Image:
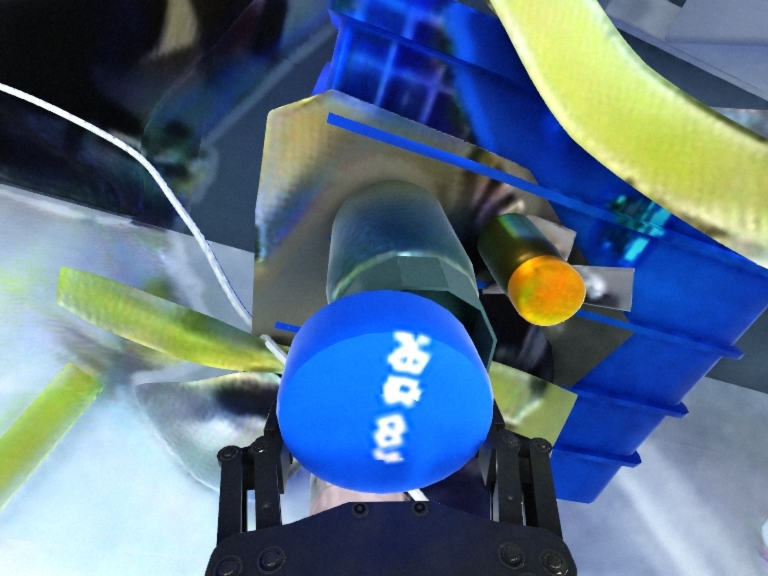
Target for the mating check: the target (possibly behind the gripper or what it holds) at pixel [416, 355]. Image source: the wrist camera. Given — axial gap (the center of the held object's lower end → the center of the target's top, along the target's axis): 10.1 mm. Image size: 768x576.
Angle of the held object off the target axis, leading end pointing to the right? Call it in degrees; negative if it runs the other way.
1

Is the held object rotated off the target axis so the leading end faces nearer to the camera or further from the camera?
further

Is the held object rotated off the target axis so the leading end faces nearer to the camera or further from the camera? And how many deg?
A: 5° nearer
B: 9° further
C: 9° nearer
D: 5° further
D

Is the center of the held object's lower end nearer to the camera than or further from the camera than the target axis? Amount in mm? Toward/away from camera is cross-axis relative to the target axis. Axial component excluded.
nearer, 2.0 mm

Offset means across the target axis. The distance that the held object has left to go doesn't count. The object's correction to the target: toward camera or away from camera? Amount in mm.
Away from camera, 2.0 mm.
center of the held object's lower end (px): [382, 373]
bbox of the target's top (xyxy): [335, 286, 495, 412]
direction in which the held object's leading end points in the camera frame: [-0.04, -0.44, 0.90]
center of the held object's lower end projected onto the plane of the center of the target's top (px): [380, 356]
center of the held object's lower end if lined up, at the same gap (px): [419, 371]
